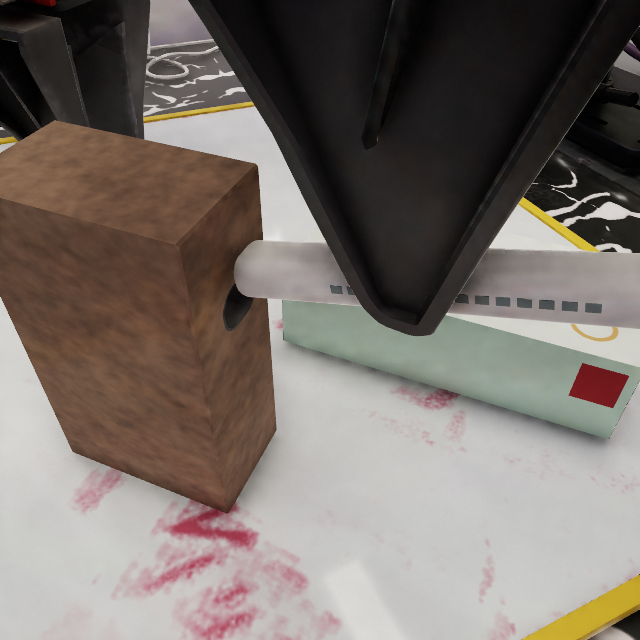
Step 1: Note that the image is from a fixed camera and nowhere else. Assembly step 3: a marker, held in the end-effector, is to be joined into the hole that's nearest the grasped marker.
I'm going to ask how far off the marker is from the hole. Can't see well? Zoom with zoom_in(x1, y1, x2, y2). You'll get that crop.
zoom_in(160, 170, 360, 370)
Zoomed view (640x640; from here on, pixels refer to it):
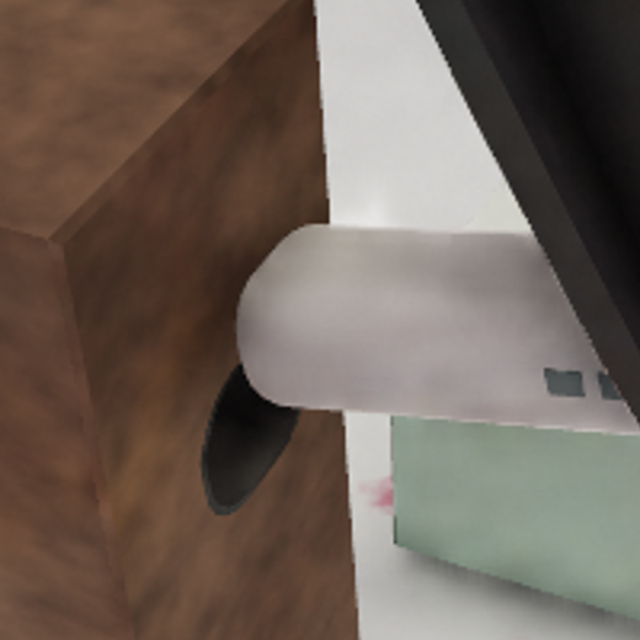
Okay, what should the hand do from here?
Tilt the marker's tail end 10° toward the bottom of the picture and 10° to the far side, pivoting on its leading end. Move the marker 7.3 mm toward the bottom of the picture and 6.2 mm to the far side. Then guide it straight in.
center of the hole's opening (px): (257, 415)
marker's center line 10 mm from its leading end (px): (410, 321)
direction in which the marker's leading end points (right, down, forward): [-0.90, -0.09, 0.43]
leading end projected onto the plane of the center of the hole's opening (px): (249, 304)
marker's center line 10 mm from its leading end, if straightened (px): (416, 349)
